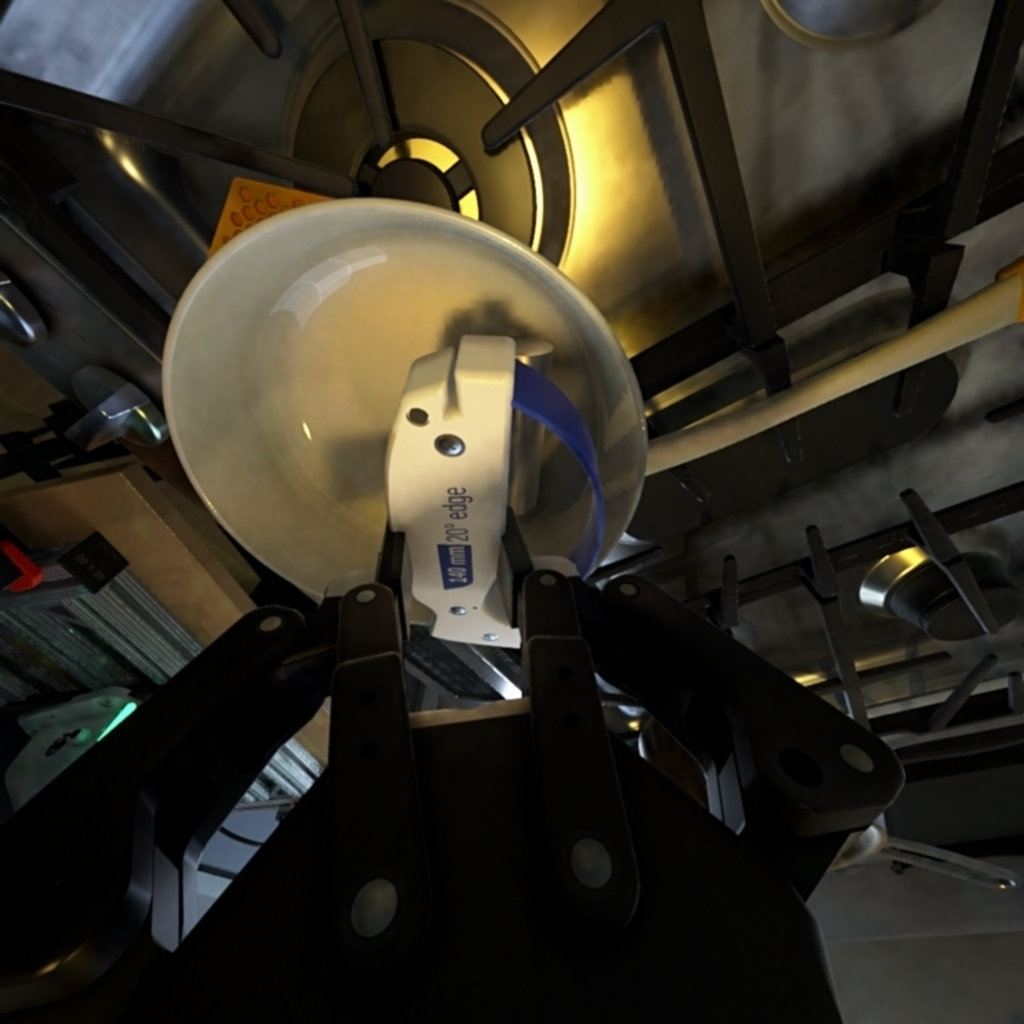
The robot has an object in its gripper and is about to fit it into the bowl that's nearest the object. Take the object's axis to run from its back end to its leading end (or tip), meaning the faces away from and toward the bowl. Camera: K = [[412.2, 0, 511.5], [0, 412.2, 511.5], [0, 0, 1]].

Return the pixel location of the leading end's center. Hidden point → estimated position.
(498, 525)
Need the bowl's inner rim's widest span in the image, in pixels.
484 px
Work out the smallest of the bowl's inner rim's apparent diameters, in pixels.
390 px
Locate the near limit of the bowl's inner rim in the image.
(450, 219)
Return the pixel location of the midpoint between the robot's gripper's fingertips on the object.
(453, 532)
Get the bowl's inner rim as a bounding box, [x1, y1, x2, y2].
[169, 210, 638, 622]
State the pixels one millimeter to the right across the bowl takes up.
2.6
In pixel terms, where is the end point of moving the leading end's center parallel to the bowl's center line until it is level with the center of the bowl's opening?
(500, 493)
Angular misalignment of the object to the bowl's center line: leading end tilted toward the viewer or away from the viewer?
Toward
